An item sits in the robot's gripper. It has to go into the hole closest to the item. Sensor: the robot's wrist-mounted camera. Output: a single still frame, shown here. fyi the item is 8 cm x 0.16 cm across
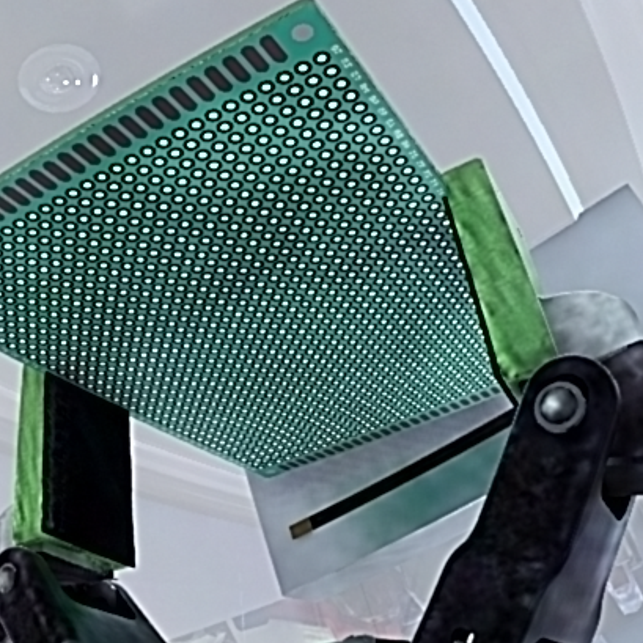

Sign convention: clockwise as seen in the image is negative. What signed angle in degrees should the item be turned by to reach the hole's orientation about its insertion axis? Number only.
9
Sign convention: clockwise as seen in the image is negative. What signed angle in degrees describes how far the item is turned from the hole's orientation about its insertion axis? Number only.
-9
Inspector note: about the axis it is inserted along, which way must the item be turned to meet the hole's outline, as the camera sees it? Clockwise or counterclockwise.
counterclockwise
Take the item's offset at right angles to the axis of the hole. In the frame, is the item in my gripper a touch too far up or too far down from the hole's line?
up
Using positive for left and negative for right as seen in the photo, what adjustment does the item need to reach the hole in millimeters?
-6.1 mm
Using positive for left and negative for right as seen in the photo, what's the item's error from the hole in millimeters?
+6.1 mm
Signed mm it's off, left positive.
6.1 mm
